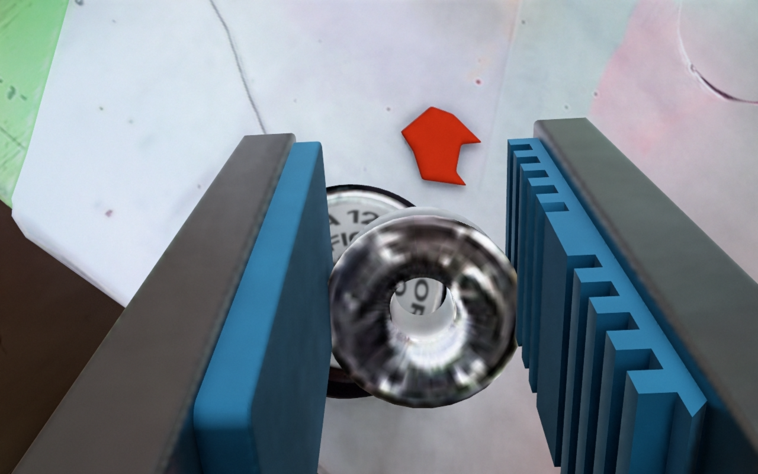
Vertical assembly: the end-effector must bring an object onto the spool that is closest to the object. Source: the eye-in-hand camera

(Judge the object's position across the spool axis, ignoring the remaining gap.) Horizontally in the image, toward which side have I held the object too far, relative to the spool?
The right.
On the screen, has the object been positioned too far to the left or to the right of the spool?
It has been positioned too far to the right.
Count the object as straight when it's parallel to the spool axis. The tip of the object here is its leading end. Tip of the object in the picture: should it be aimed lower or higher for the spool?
lower
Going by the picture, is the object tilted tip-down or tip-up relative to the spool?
tip-up
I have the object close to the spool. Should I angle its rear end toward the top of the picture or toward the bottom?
Top
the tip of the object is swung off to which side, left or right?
right
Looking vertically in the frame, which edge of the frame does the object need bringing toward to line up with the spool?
The top edge
